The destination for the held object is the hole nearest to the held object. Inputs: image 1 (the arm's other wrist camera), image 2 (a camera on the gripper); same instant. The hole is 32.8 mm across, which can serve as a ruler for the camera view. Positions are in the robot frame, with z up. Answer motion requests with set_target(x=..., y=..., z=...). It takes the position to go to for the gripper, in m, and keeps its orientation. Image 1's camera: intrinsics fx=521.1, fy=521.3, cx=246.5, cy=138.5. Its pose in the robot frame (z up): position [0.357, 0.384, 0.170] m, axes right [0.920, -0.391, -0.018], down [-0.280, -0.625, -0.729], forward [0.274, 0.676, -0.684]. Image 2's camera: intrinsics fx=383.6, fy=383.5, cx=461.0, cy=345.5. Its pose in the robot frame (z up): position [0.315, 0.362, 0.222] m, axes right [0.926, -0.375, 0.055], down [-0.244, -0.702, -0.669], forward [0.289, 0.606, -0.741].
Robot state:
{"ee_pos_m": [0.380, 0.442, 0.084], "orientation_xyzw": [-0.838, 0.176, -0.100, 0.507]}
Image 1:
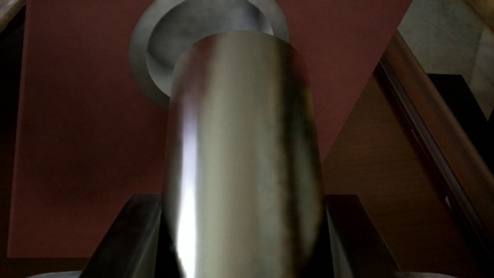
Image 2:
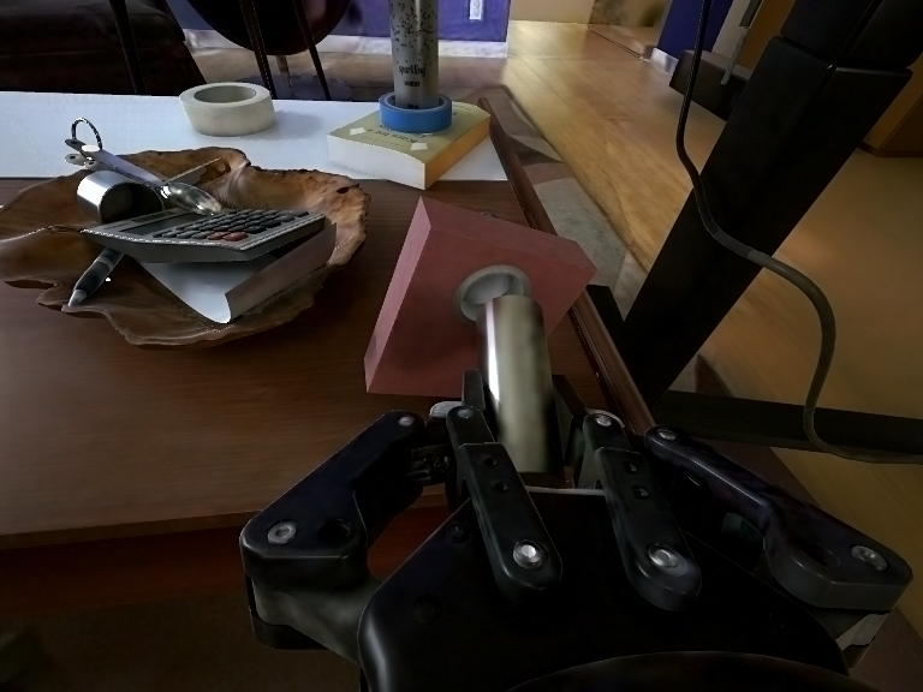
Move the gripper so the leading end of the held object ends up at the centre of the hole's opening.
set_target(x=0.378, y=0.458, z=0.083)
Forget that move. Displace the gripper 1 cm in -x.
set_target(x=0.370, y=0.442, z=0.084)
